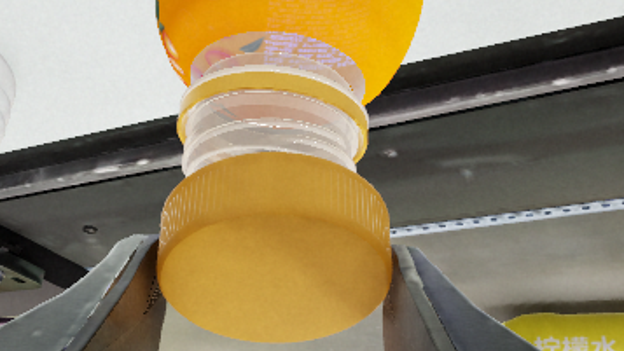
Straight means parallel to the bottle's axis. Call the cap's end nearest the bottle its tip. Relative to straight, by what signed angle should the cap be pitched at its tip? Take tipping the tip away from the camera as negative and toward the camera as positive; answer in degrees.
+15°

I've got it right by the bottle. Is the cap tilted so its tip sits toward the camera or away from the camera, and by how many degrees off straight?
Tip away from the camera, 15°

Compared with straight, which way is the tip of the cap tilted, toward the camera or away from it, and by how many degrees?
Away from the camera, 15°

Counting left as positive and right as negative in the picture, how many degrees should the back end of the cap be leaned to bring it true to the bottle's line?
3°

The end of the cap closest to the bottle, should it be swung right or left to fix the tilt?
It should be swung right.

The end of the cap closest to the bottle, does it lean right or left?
It leans left.

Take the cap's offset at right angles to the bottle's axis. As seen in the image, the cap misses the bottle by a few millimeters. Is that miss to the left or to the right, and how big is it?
To the right, 2 mm

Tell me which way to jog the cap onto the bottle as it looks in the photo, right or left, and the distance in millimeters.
Left, 2 millimeters

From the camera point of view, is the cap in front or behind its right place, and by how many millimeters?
In front, 17 mm

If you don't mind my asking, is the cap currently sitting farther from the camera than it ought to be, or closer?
closer

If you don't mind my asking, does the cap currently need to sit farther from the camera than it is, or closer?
farther
